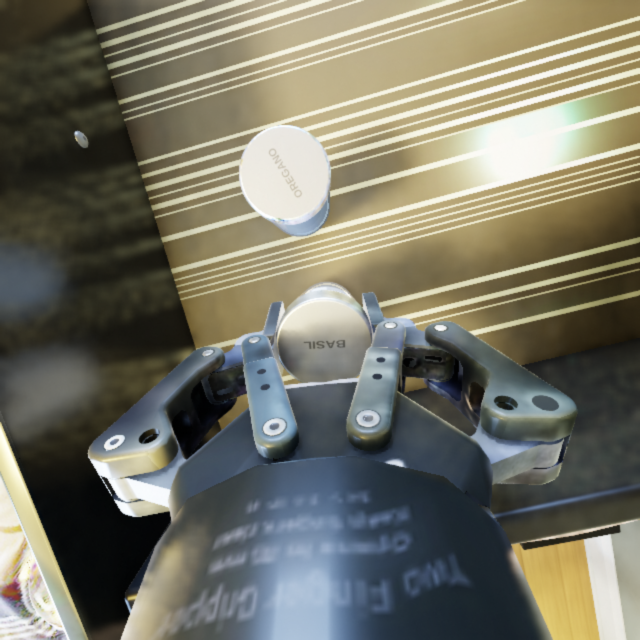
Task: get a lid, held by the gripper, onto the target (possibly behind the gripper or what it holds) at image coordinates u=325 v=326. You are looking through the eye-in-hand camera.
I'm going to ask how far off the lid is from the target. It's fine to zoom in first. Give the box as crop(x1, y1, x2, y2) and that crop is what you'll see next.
crop(240, 230, 420, 410)
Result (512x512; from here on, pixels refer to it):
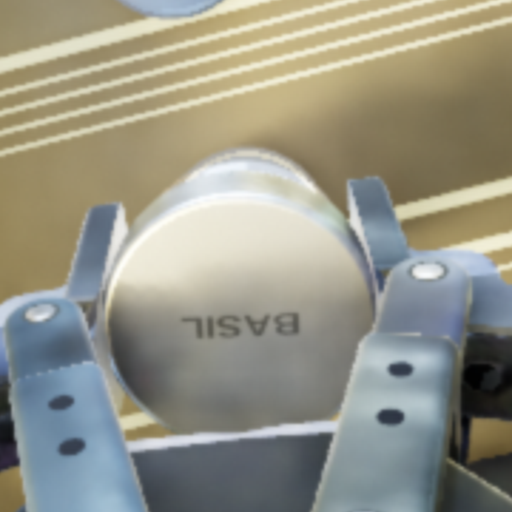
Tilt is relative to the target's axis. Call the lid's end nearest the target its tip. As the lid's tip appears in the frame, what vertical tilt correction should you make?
Tip tilted down
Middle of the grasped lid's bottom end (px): [241, 295]
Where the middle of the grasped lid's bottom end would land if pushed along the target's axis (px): [243, 274]
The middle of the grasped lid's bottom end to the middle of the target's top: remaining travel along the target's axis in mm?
Can't tell exactly when looking along the axis: probably 15 to 35 mm. A side view would settle it.
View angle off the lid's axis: 22.6 deg
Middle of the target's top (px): [242, 274]
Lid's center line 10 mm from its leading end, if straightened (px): [240, 307]
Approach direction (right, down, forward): [0.03, -0.14, 0.99]
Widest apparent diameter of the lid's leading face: 262 px
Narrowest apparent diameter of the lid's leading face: 241 px
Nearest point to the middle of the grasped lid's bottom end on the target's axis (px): [240, 295]
